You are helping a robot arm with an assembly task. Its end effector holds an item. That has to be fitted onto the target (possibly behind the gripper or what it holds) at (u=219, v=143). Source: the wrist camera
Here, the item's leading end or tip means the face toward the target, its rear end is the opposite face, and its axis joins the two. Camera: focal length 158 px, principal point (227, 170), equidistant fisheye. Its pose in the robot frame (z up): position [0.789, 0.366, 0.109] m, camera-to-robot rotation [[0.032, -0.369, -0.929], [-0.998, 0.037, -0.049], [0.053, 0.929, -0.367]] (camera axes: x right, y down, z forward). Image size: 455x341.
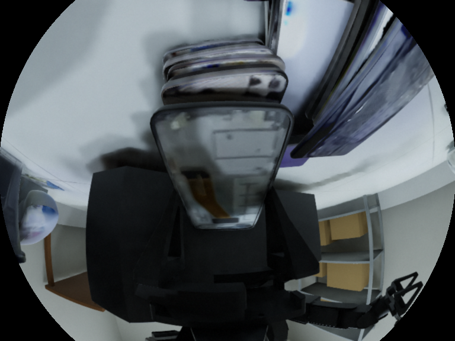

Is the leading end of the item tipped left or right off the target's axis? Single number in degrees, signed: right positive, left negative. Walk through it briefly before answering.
Leading end at (223, 192)
10 mm back along its center line: (223, 203)
If it were straight, that would be at (223, 204)
The difference has a component of 0.2 px left
At about 1.21 px/mm, that's 0.2 / 1.21 = 0.2 mm
Its rear end leans asin(0.2 / 10) = 1° that way, so its leading end points right
So: 1
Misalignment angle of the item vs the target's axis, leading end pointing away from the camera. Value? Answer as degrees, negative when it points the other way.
19
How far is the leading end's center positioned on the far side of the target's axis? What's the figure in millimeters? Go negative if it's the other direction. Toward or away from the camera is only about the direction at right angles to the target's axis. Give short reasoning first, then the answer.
Leading end at (223, 192), target at (219, 143)
Gap along the axis ≈ 36.4 mm
Pushed straight on, it lands at (221, 154)
Its miss has a component of 11.7 px farther from the camera
Scale that way ≈ 0.56 px/mm
Offset = 11.7 / 0.56 = 20.9 mm
So: 20.9
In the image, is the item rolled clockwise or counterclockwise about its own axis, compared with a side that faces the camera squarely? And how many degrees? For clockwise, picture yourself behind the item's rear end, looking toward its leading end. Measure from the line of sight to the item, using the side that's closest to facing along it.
0°
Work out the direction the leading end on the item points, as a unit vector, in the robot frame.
[-0.32, -0.02, -0.95]
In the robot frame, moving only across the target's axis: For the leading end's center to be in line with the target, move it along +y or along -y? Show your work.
Move right ≈ -1.3 mm, along [0.01, -1.00, 0.00]
Move farther from the camera ≈ -21.0 mm, along [-1.00, -0.01, 0.00]
y: -1.3 × -1.0 + -21.0 × -0.01 = 1.5 mm
So: +y
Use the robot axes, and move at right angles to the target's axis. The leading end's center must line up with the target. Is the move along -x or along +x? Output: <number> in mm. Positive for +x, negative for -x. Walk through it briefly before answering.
Move right ≈ -1.3 mm, along [0.01, -1.00, 0.00]
Move farther from the camera ≈ -21.0 mm, along [-1.00, -0.01, 0.00]
x: -1.3 × 0.01 + -21.0 × -1.0 = 21.0 mm
So: 21.0
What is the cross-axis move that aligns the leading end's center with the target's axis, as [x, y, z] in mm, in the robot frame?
[21.0, 1.6, 0.0]
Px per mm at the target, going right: 1.2
